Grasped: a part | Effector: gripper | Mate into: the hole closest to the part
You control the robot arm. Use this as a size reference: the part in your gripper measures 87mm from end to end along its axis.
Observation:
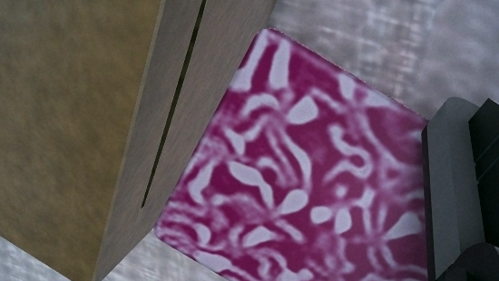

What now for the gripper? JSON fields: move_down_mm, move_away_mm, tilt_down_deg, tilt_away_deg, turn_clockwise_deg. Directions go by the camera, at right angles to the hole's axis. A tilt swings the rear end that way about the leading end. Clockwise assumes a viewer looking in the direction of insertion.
{"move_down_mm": -3.7, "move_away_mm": 6.7, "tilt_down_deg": -1, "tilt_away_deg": -12, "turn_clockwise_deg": 0}
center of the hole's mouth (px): (174, 103)
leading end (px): (199, 140)
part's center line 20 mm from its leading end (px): (291, 194)
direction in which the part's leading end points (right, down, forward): [-0.86, -0.51, -0.07]
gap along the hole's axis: 10 mm
